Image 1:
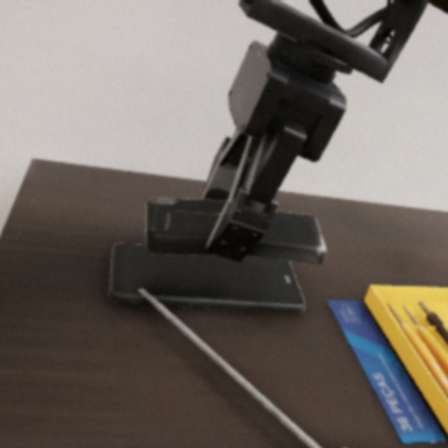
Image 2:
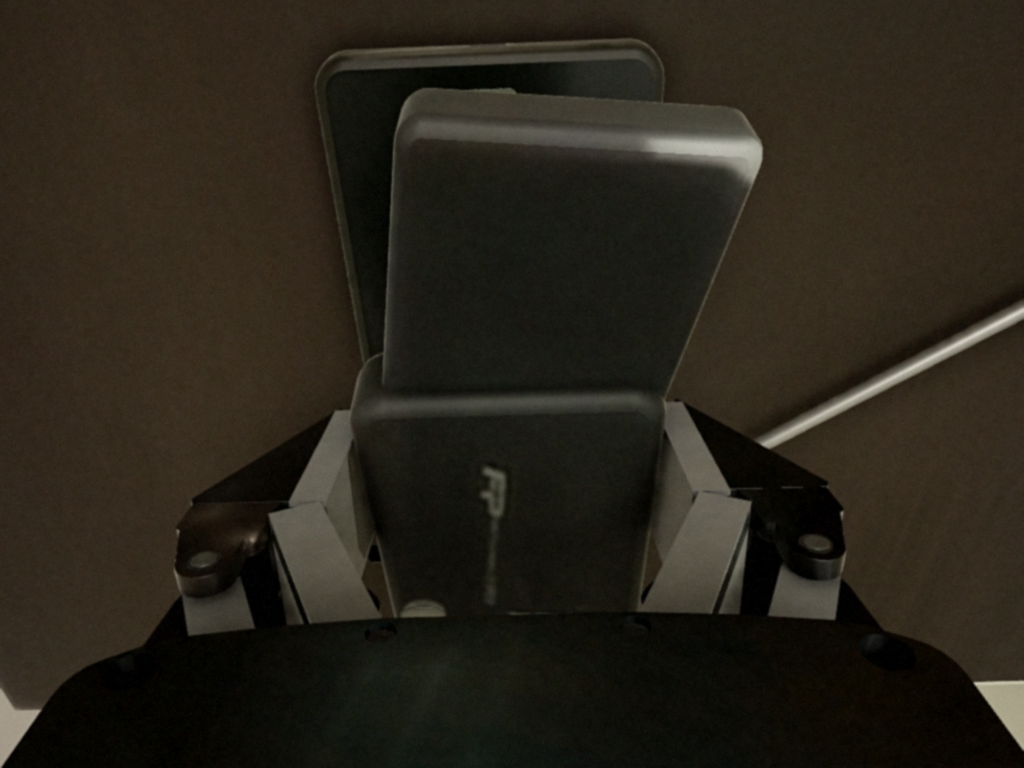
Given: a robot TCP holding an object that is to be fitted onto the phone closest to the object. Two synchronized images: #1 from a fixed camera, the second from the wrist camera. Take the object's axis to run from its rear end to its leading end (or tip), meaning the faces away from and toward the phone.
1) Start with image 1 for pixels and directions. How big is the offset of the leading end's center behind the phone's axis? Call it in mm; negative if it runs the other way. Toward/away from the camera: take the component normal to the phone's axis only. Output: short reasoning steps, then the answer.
Image 1: leading end at (232,238), phone at (208,273)
Image 2: leading end at (518,410), phone at (503,363)
Let g be the gap along the axis, d the offset away from image 1's camera, and s the offset to the right in image 1
s ≈ 12.9 mm
In image 1 it looks 29.4 mm out along the axis: 0.83 g + 0.55 d - 0.01 s = 29.4
In image 2 it looks 3.0 mm across the axis (right is positive): -0.98 d + 0.19 s = 3.0
Solving: g = 35.9 mm, d = -0.6 mm
Answer: -0.6
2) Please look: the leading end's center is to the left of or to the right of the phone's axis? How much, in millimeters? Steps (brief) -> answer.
Leading end at (232,238), phone at (208,273)
Gap along the axis ≈ 35.8 mm
Pushed straight on, it lands at (224,276)
Its miss has a component of 16.4 px to the right
Scale that way ≈ 1.27 px/mm
Offset = 16.4 / 1.27 = 12.9 mm
Answer: 12.9 mm right
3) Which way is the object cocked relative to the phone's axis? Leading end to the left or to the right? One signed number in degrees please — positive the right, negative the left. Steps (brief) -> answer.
Leading end at (232,238)
10 mm back along its center line: (233,226)
If it were straight, that would be at (234,226)
The difference has a component of 1.1 px to the left
At about 1.35 px/mm, that's 1.1 / 1.35 = 0.8 mm
Its rear end leans asin(0.8 / 10) = 5° that way, so its leading end points to the right
Answer: 5
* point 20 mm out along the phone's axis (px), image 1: (212,251)
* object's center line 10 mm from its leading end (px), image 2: (519,444)
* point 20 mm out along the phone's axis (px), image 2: (503,411)
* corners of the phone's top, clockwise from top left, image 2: (307,59), (668,44), (627,556), (398,565)
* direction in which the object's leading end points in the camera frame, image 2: [-0.01, -0.65, 0.76]
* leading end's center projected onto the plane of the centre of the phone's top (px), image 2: (514,320)
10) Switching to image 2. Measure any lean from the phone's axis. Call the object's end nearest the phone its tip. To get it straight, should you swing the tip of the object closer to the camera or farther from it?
farther
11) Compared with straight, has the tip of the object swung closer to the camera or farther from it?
closer
